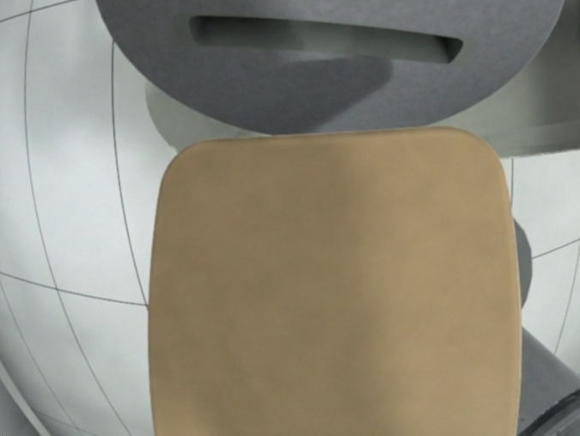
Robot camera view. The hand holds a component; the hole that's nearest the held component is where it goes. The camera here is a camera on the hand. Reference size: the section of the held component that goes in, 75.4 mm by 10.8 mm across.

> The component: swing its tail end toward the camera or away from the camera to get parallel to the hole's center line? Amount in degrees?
toward, 2.6°

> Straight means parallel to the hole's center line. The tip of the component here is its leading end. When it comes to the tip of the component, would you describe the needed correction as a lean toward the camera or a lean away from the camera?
Away

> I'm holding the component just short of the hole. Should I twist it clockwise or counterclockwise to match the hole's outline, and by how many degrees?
Clockwise, 15.7 degrees.

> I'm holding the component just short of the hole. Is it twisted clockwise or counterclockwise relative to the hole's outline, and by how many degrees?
Counterclockwise, 15.7 degrees.
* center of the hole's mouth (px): (329, 38)
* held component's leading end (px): (322, 138)
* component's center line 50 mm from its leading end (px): (321, 375)
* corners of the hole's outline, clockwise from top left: (186, 15), (467, 39), (451, 64), (194, 44)
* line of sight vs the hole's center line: 47.5°
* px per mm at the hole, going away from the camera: 2.5
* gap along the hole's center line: 29.1 mm
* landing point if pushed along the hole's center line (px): (323, 37)
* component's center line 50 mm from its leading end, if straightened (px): (322, 379)
